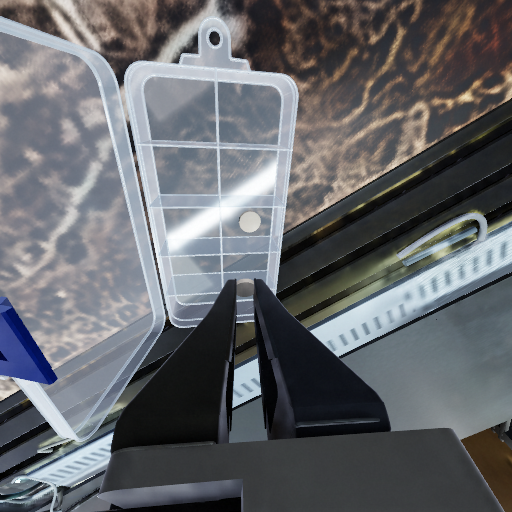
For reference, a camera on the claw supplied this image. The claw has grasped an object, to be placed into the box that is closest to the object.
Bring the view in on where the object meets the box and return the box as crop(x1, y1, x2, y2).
crop(180, 200, 300, 320)
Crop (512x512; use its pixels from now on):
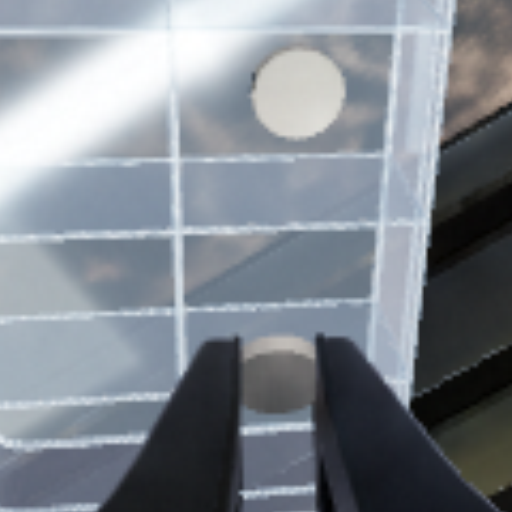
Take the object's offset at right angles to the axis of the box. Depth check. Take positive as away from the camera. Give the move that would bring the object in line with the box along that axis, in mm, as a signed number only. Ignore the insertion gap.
-2
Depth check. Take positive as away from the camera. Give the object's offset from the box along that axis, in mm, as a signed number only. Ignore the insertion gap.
+2
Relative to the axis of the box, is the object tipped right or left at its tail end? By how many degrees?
Left, 7 degrees
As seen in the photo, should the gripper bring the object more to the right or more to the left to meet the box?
It should bring it more to the right.
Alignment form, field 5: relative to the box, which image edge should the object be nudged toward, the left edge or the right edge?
Right edge
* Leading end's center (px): [276, 360]
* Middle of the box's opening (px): [302, 310]
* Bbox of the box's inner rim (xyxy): [181, 224, 424, 392]
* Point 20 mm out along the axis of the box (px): [328, 412]
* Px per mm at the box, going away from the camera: 6.3
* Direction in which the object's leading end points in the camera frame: [-0.08, -0.67, 0.73]
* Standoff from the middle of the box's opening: 6 mm
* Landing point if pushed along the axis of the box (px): [271, 331]
